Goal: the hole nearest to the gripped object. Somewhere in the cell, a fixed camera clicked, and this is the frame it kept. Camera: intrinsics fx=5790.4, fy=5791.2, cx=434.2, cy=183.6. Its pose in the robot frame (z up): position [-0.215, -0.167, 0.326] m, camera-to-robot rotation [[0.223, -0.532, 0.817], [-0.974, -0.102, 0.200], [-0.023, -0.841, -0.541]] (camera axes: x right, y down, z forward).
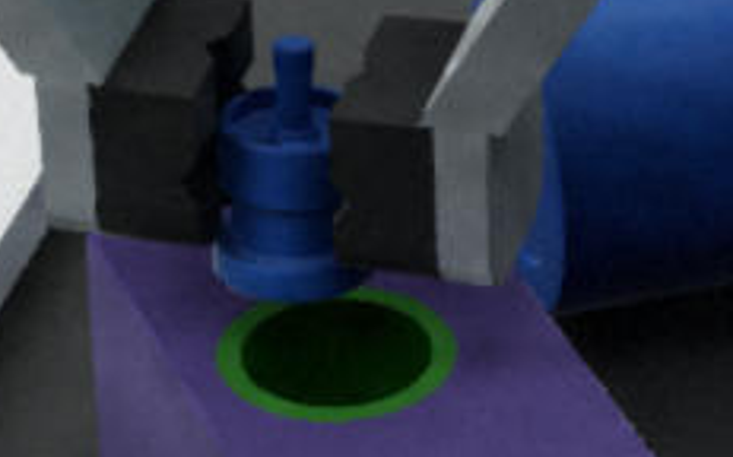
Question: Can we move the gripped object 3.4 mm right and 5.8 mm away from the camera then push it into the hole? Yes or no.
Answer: No. That move goes the wrong way. Swing the gripped object's back end 5.3° toward the camera, pivoting on its bottom. Shift the gripped object 3.4 mm right and 5.8 mm toward the camera. Then push it straight in.
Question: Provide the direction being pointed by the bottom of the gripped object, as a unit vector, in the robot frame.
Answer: [-0.10, 0.01, -1.00]
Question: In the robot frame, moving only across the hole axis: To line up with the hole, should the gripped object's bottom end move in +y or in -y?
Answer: -y
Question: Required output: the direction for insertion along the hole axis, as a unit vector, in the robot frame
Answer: [0.00, 0.00, -1.00]
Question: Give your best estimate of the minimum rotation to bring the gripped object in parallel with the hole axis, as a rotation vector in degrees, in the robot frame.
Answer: [0, -6, 0]
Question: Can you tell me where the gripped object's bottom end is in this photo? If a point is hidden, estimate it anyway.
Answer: (295, 267)
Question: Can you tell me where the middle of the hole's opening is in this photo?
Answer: (336, 352)
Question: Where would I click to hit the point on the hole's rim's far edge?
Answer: (334, 298)
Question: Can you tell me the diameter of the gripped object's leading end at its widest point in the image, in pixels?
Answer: 164 px
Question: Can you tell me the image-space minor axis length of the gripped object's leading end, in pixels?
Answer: 77 px
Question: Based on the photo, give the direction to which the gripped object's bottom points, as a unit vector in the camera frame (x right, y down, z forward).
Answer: [0.00, 0.89, 0.46]
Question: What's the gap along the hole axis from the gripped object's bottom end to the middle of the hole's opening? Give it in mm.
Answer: 5.5 mm
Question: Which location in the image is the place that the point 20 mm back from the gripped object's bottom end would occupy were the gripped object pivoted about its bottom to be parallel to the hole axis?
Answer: (286, 76)
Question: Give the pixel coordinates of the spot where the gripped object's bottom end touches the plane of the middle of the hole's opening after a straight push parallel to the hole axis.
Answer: (297, 317)
